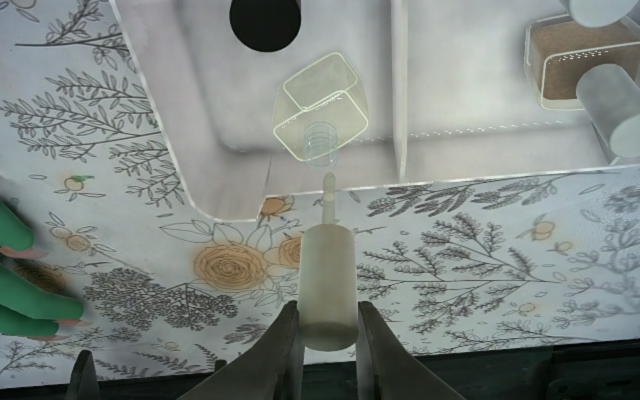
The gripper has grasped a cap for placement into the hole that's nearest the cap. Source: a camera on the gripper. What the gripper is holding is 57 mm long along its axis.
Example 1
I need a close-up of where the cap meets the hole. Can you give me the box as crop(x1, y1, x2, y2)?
crop(260, 100, 400, 240)
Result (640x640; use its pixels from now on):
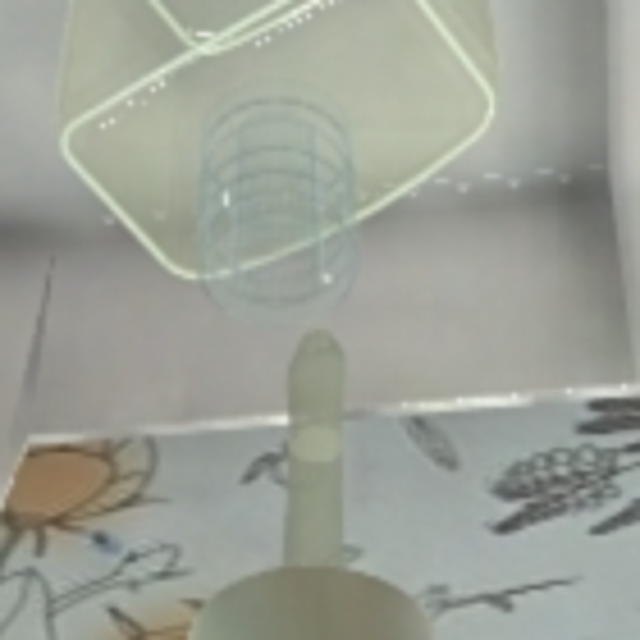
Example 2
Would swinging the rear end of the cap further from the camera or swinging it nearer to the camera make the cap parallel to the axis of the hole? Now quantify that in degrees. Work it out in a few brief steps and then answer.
Leading end at (316, 339)
20 mm back along its center line: (313, 558)
If it were straight, that would be at (321, 547)
The difference has a component of 10.7 px further from the camera
At about 10.82 px/mm, that's 10.7 / 10.82 = 1.0 mm
Its rear end leans asin(1.0 / 20) = 3° that way, so its leading end points nearer to the camera
So: 3° nearer
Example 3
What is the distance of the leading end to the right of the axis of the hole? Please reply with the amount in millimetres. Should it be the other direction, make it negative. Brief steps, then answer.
Leading end at (316, 339), hole at (277, 273)
Gap along the axis ≈ 4.0 mm
Pushed straight in, it lands at (315, 302)
Its miss has a component of 37.9 px to the right
Scale that way ≈ 14.22 px/mm
Offset = 37.9 / 14.22 = 2.7 mm
So: +2.7
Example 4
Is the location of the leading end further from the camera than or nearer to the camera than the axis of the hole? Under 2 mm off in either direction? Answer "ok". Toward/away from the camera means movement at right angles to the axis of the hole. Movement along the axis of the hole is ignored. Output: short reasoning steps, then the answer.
Leading end at (316, 339), hole at (277, 273)
Gap along the axis ≈ 4.0 mm
Pushed straight in, it lands at (315, 302)
Its miss has a component of 29.9 px further from the camera
Scale that way ≈ 10.9 px/mm
Offset = 29.9 / 10.9 = 2.7 mm
So: further
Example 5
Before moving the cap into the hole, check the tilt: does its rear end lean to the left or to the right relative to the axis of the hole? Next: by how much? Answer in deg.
1° left
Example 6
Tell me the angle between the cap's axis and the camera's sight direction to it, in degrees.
44
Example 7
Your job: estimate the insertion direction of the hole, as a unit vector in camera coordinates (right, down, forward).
[0.00, -0.70, 0.72]
